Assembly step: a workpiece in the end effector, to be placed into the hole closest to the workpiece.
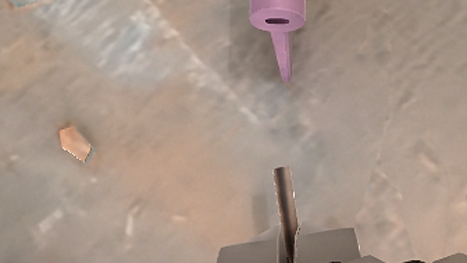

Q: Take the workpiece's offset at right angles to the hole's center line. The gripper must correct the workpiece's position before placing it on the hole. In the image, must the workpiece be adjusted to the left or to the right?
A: To the left

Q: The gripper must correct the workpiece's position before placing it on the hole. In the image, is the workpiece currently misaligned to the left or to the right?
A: To the right

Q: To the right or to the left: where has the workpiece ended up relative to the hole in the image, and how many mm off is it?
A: To the right, 2 mm

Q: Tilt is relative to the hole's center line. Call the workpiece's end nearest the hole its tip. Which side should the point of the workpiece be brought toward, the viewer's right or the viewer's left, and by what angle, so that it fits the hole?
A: The viewer's right, 10°

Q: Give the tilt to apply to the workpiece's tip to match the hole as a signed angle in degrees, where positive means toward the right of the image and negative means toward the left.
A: +10°

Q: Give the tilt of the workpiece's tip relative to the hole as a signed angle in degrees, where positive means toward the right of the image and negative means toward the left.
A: -10°

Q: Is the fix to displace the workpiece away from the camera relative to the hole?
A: No

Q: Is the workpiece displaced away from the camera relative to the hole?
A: Yes
